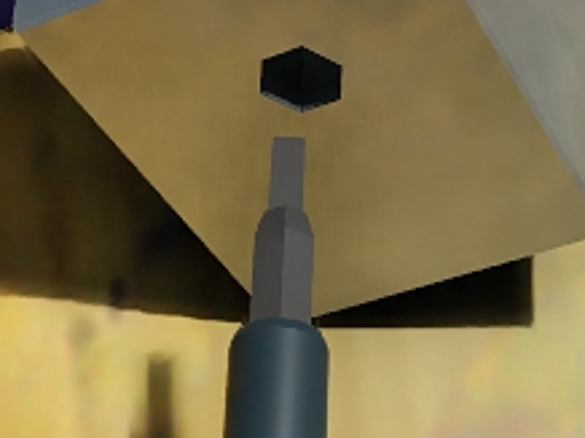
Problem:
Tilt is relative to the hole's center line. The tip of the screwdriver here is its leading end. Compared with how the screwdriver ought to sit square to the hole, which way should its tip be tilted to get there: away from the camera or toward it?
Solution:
Away from the camera

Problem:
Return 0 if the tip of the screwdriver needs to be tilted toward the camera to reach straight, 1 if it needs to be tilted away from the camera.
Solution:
1

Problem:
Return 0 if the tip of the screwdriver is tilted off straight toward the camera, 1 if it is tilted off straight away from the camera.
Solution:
0

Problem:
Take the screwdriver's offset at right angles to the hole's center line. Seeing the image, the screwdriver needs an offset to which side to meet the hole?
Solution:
The right

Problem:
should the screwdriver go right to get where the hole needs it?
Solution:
yes
